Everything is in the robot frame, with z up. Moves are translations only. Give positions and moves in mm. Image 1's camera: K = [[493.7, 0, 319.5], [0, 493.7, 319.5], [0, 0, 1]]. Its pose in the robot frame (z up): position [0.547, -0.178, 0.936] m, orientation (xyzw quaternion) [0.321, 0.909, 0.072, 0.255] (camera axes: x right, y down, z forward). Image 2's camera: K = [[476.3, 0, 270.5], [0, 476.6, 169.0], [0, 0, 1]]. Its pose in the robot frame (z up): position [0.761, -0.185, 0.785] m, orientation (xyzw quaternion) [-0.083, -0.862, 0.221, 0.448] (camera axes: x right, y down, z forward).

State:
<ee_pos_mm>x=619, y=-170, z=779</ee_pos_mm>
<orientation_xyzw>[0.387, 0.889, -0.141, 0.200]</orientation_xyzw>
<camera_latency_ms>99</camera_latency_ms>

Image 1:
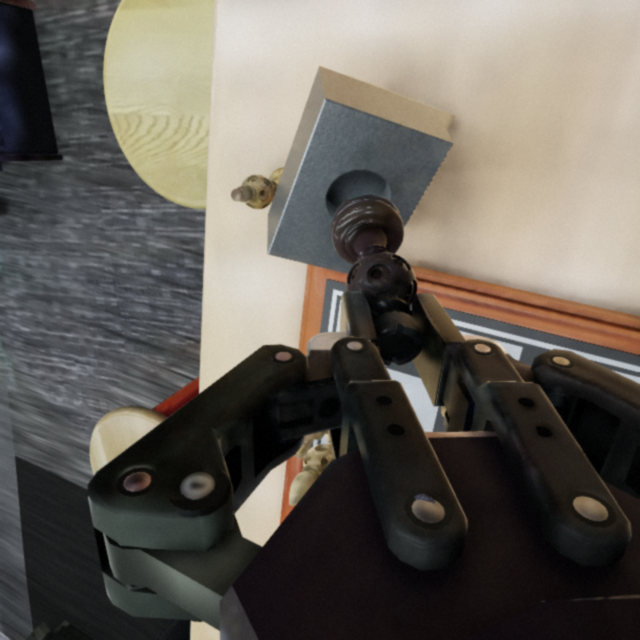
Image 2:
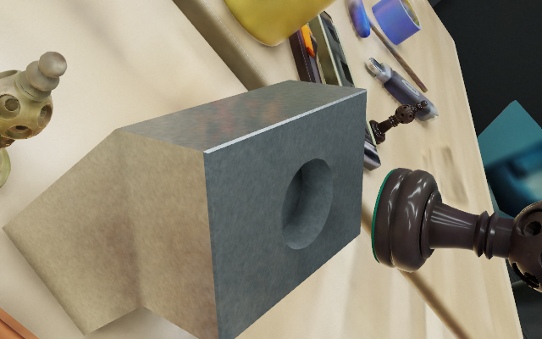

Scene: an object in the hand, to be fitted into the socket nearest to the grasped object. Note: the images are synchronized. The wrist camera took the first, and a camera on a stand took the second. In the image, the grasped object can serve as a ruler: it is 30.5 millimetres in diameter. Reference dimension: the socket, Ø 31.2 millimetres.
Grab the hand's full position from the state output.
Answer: x=619, y=-170, z=779
